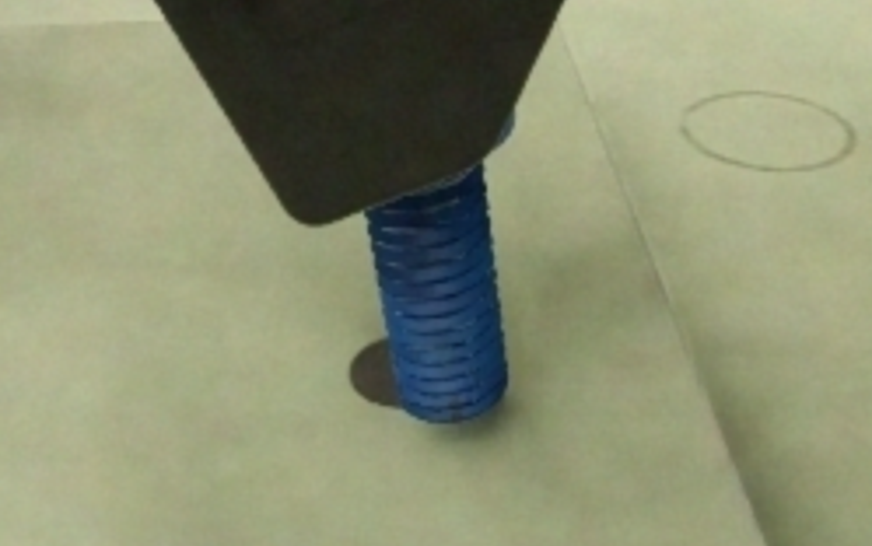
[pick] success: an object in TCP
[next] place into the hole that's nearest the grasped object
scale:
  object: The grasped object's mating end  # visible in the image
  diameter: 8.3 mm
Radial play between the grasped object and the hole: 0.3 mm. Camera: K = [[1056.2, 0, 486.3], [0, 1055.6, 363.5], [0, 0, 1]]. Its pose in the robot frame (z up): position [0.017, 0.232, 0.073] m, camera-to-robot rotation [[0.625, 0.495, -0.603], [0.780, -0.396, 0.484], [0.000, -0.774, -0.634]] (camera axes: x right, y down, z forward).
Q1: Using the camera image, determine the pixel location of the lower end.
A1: (453, 390)
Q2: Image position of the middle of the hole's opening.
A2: (407, 368)
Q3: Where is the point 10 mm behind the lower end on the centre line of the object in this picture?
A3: (435, 274)
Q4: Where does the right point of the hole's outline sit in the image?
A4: (465, 365)
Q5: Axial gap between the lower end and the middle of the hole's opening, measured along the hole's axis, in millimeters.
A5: 2 mm
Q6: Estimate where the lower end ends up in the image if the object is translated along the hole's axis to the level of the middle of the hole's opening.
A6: (454, 405)
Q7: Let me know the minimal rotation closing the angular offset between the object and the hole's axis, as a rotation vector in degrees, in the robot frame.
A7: [-2, 7, 0]
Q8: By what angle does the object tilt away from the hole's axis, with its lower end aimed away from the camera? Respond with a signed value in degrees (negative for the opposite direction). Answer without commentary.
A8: -4
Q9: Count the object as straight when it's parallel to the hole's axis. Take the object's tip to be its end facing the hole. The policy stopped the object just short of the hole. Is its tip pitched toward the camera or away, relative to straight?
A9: Its tip is pitched toward the camera.
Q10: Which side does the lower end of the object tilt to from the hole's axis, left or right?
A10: right
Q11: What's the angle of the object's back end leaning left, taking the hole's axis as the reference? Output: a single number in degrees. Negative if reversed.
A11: 6
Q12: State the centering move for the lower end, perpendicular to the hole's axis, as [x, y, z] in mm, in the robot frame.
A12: [-5.8, -0.2, 0.0]
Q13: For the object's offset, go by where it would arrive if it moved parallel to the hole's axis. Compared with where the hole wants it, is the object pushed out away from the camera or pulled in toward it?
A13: Pulled in
